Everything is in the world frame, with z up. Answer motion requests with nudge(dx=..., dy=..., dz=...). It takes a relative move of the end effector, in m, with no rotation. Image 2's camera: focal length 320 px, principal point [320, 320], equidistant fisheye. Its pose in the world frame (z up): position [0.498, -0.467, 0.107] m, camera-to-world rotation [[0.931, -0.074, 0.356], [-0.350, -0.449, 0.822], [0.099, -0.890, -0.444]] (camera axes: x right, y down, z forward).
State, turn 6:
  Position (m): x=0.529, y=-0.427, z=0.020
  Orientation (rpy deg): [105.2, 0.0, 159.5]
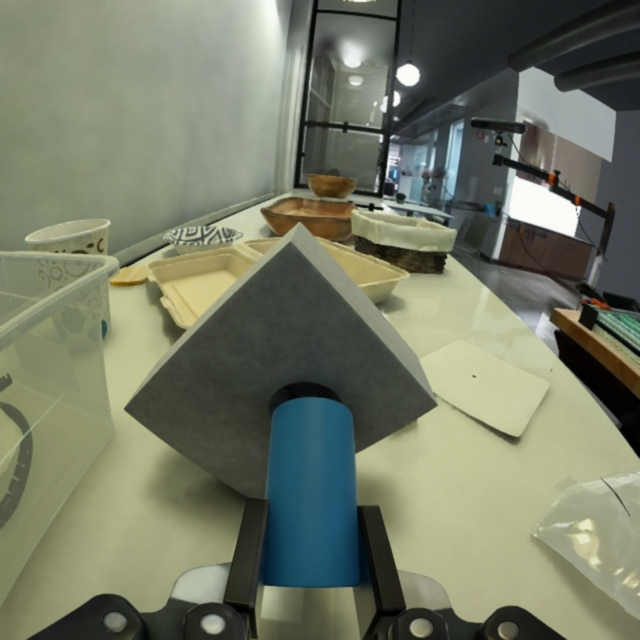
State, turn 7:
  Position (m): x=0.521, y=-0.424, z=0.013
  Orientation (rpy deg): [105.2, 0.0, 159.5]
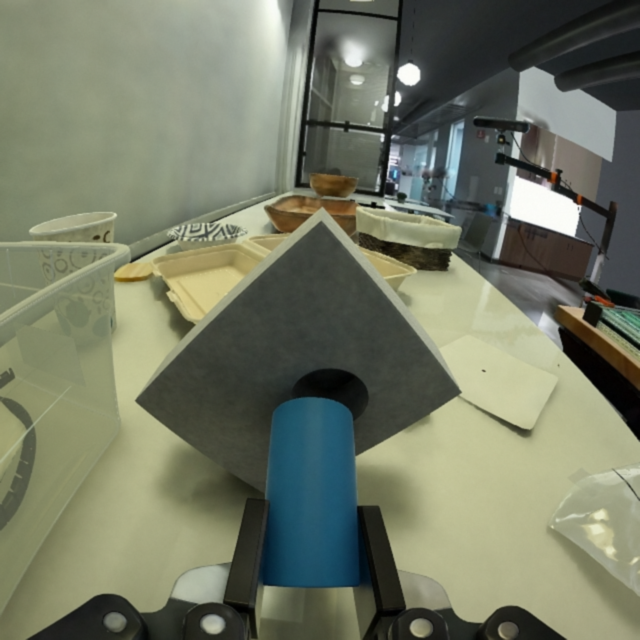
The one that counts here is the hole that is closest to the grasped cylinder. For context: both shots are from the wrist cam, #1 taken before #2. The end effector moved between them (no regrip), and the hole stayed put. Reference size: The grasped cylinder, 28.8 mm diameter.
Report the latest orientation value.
[105.2, 0.0, 159.5]
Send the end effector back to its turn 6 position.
nudge(dx=0.008, dy=-0.003, dz=0.007)
